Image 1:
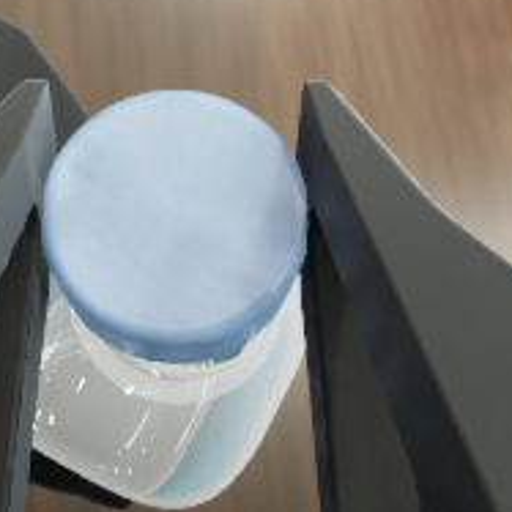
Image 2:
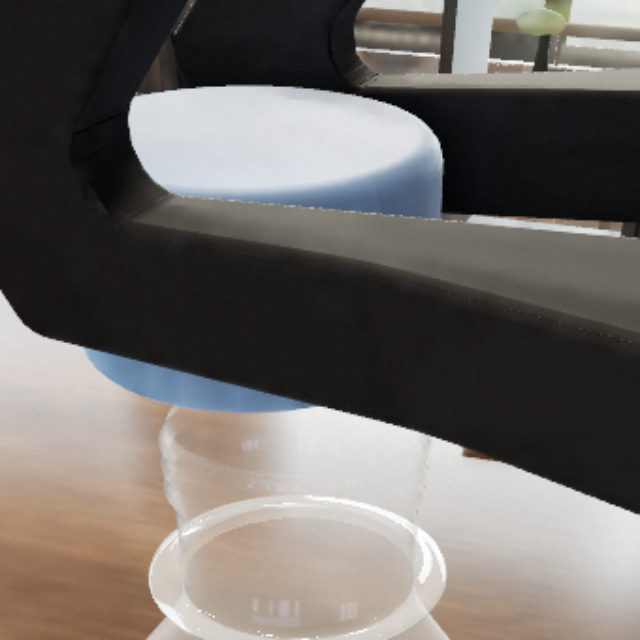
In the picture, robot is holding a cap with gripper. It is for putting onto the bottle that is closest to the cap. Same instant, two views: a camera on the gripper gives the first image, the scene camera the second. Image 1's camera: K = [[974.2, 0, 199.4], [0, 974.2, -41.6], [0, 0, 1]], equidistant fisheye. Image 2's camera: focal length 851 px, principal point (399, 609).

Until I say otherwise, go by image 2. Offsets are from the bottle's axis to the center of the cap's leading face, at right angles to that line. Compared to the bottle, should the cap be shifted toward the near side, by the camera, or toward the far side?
Toward the far side, 3.0 mm.

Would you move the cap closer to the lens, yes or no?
No

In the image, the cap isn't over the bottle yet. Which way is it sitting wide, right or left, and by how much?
Left, 3.2 mm

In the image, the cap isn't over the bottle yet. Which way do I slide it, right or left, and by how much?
Right, 3.2 mm

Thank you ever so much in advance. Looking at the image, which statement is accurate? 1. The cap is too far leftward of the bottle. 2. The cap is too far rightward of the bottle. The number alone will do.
1

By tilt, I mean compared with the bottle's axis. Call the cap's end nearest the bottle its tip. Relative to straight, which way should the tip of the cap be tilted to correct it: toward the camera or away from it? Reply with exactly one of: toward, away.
toward

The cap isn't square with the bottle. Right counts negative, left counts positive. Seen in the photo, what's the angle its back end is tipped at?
3°
